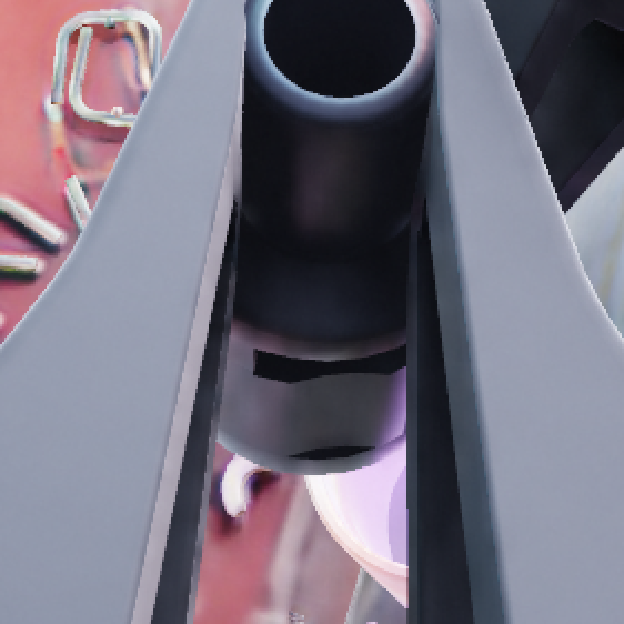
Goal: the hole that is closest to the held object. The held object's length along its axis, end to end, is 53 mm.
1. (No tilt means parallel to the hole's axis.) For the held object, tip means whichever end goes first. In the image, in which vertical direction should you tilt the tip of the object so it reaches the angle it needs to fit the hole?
Up

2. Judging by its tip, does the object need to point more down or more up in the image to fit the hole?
up

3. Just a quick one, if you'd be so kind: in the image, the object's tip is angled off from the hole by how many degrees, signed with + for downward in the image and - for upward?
+8.7°

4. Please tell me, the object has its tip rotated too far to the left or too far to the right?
Too far to the left.

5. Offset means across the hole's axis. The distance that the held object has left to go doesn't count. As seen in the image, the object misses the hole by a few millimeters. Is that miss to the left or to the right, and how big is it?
To the left, 8.4 mm

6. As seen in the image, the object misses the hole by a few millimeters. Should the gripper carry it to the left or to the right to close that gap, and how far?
To the right, 8.4 mm

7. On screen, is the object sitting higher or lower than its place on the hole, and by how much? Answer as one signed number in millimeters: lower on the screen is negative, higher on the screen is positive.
+3.0 mm

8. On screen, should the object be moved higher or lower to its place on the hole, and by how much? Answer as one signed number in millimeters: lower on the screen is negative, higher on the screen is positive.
-3.0 mm
